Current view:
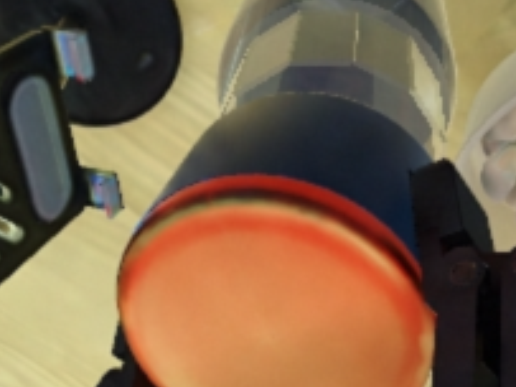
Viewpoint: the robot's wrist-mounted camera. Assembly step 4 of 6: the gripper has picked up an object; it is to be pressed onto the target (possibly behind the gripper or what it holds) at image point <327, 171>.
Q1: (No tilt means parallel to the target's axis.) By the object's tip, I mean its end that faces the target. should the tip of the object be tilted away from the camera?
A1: no
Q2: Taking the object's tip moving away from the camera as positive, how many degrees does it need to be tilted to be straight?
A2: -2°
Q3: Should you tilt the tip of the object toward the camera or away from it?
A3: toward
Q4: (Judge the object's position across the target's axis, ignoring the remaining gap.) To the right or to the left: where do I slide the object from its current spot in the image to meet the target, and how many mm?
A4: To the right, 1 mm
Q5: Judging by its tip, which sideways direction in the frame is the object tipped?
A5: Right
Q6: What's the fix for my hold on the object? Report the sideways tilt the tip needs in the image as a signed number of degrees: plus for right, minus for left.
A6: -8°
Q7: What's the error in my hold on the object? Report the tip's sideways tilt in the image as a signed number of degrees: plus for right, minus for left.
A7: 8°
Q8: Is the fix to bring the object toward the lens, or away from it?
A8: Toward the lens, 7 mm.
